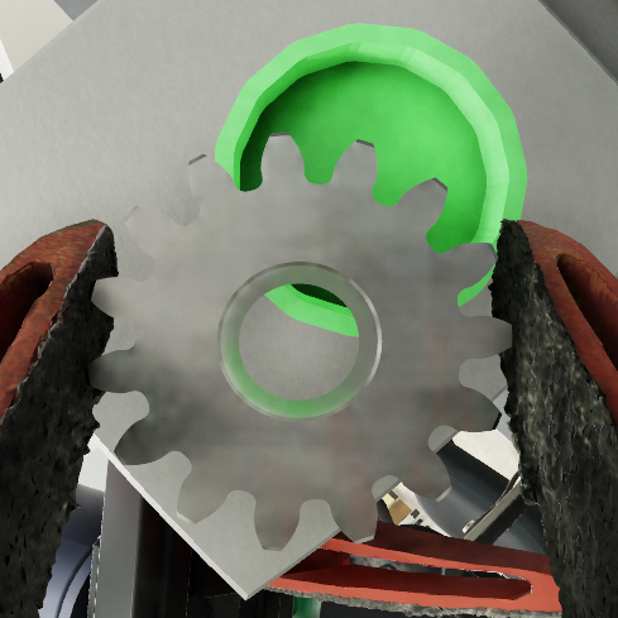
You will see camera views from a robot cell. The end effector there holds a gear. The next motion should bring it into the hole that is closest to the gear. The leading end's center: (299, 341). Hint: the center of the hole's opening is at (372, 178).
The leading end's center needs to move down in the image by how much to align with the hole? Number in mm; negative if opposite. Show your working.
Leading end at (299, 341), hole at (372, 178)
Gap along the axis ≈ 21.6 mm
Pushed straight in, it lands at (298, 322)
Its miss has a component of 143.2 px down in the image
Scale that way ≈ 6.44 px/mm
Offset = 143.2 / 6.44 = 22.2 mm
Answer: -22.2
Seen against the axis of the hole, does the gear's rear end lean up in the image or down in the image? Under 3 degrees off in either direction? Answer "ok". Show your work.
Leading end at (299, 341)
20 mm back along its center line: (299, 341)
If it were straight, that would be at (300, 368)
The difference has a component of 26.7 px up in the image
At about 9.39 px/mm, that's 26.7 / 9.39 = 2.8 mm
Its rear end leans asin(2.8 / 20) = 8° that way, so its leading end points down in the image
Answer: up
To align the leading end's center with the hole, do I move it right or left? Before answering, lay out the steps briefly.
Leading end at (299, 341), hole at (372, 178)
Gap along the axis ≈ 21.6 mm
Pushed straight in, it lands at (298, 322)
Its miss has a component of 75.7 px left
Scale that way ≈ 6.53 px/mm
Offset = 75.7 / 6.53 = 11.6 mm
Answer: right
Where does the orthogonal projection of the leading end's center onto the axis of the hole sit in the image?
(388, 168)
